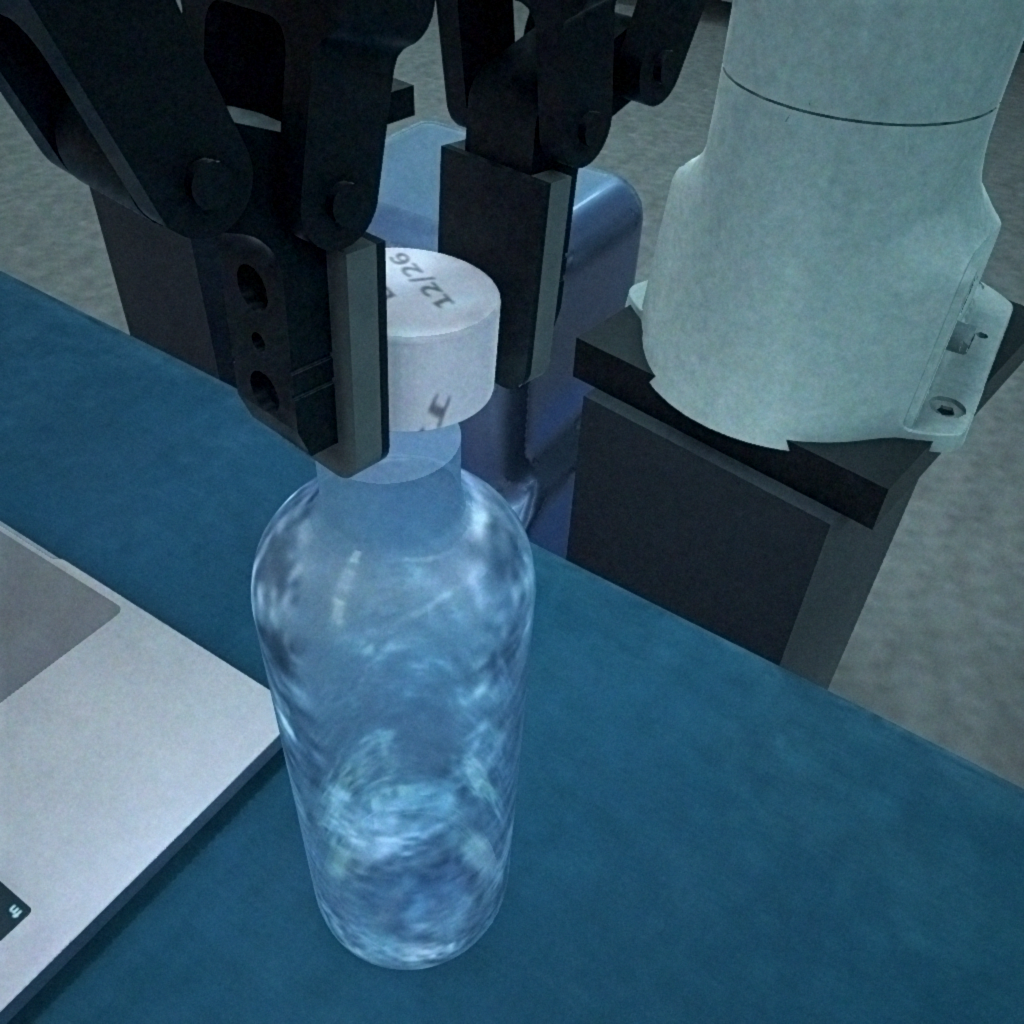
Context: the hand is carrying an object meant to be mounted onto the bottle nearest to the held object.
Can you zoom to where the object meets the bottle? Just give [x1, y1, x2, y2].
[250, 260, 530, 540]
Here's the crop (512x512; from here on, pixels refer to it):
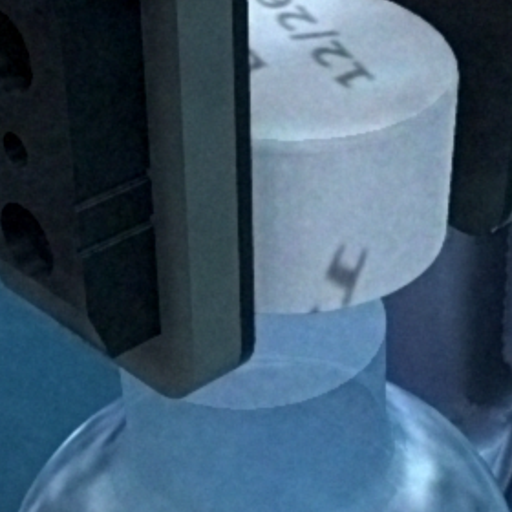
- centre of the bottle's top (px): [252, 321]
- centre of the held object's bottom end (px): [274, 218]
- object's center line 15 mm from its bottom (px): [275, 71]
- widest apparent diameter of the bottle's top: 270 px
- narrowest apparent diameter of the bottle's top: 164 px
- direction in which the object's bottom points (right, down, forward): [-0.09, 0.77, 0.63]
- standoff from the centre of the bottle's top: 11 mm
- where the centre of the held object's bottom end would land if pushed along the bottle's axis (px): [278, 310]

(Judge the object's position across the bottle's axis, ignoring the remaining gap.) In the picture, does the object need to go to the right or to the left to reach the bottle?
It needs to go to the left.

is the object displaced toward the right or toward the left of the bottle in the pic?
toward the right

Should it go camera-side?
Yes.

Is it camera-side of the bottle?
No.

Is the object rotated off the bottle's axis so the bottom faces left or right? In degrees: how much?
left, 3°

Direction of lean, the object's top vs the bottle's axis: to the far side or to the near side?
far side

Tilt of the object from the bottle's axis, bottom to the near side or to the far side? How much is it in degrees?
near side, 3°
